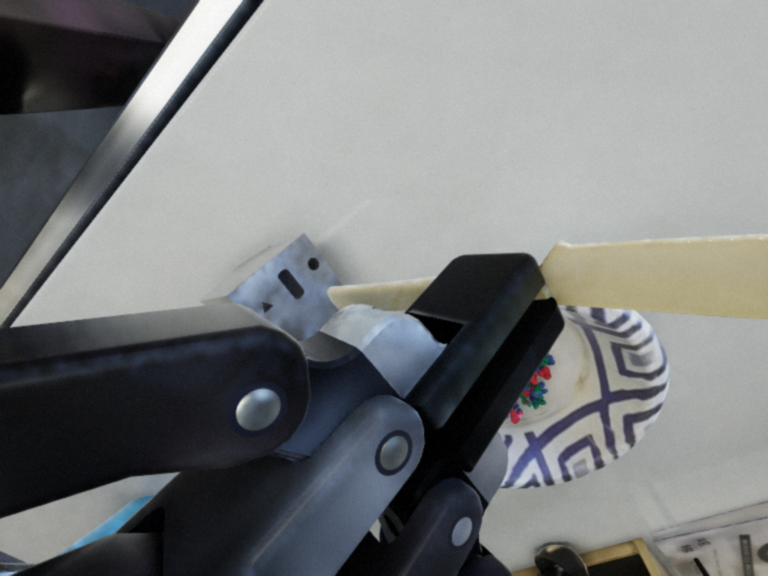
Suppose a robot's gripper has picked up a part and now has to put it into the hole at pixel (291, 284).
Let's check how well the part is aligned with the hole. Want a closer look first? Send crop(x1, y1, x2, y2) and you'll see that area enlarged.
crop(260, 230, 410, 380)
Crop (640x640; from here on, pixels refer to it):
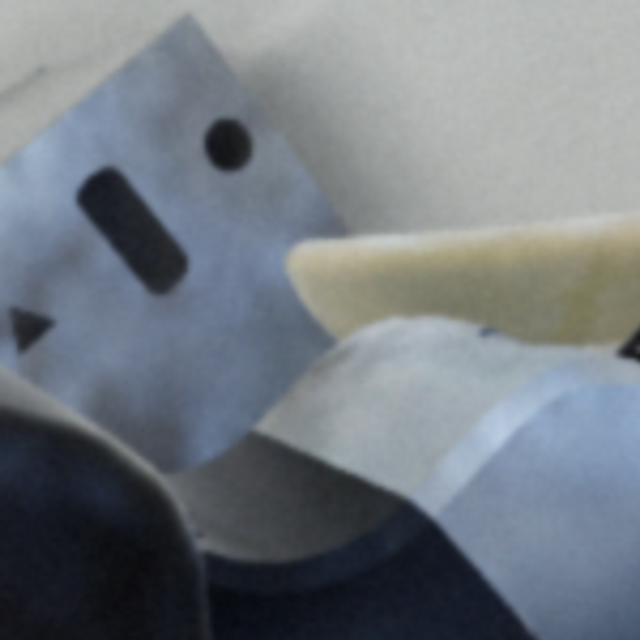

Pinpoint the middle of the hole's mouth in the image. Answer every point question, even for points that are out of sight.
[134, 231]

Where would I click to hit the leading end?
[314, 299]

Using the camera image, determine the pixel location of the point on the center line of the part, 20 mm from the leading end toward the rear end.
[447, 293]

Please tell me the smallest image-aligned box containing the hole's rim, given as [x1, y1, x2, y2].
[77, 167, 188, 294]

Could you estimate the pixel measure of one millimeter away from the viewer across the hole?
8.9

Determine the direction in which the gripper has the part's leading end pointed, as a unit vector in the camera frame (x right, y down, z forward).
[-0.66, 0.05, 0.75]

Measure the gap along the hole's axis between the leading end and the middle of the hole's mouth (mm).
25.7

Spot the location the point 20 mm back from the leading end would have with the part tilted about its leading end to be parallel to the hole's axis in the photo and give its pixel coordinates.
[449, 287]

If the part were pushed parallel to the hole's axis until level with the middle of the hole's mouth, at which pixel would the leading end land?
[179, 311]

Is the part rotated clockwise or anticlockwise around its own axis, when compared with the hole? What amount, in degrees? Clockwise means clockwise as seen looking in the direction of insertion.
0 degrees

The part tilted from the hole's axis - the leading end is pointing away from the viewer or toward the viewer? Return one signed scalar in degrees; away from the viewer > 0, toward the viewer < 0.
1

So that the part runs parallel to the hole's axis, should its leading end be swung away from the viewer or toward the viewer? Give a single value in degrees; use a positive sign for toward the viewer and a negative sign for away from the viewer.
1

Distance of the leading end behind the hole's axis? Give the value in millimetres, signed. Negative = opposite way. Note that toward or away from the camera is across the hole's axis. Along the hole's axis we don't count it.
3.8

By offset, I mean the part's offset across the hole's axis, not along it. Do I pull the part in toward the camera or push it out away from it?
Pull it in toward the camera, 3.8 mm.

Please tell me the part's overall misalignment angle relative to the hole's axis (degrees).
2
